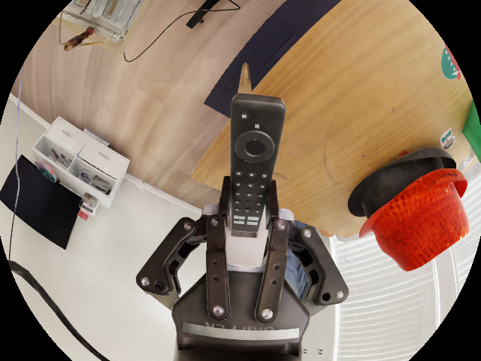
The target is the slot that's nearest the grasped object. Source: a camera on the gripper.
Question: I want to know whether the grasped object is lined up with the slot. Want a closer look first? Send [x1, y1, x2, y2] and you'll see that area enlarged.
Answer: [200, 160, 310, 270]
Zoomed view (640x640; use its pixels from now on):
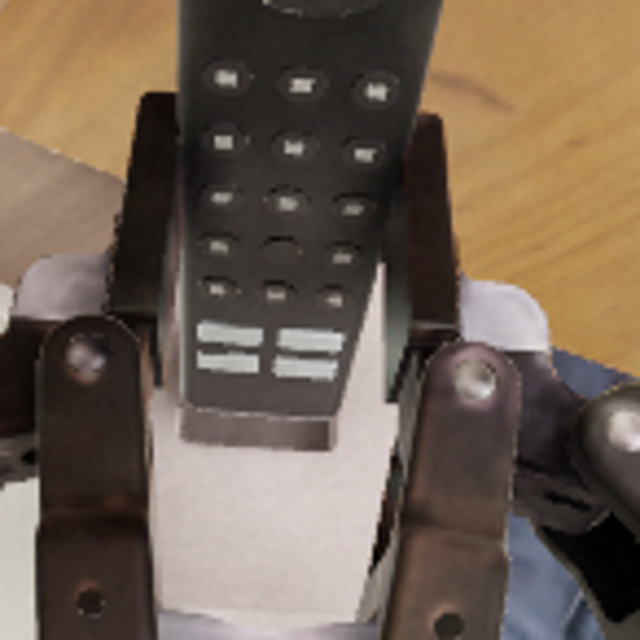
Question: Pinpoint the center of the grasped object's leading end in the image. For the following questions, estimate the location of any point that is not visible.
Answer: (262, 388)
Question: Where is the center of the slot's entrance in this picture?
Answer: (258, 411)
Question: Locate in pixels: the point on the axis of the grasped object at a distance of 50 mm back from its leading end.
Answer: (281, 243)
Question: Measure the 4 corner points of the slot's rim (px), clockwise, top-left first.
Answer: (181, 369), (339, 379), (338, 453), (174, 443)
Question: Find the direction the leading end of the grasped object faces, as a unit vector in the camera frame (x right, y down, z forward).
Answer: [-0.04, 0.69, 0.72]
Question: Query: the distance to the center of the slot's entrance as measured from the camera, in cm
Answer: 20.6 cm
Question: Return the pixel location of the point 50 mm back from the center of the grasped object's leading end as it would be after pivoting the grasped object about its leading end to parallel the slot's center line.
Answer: (280, 277)
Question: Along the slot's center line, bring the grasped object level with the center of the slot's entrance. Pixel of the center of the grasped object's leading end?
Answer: (261, 391)
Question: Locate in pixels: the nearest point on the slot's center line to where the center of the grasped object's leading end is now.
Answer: (259, 408)
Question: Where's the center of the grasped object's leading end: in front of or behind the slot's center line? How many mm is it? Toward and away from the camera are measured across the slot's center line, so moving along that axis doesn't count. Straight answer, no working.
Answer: Behind, 4.5 mm
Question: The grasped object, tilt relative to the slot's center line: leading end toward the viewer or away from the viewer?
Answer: Toward
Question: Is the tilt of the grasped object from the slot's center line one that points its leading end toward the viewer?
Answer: Yes
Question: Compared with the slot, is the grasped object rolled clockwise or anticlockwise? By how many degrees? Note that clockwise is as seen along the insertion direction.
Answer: Clockwise, 1°
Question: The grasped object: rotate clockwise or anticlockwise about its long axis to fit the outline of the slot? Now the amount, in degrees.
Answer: Anticlockwise, 1°
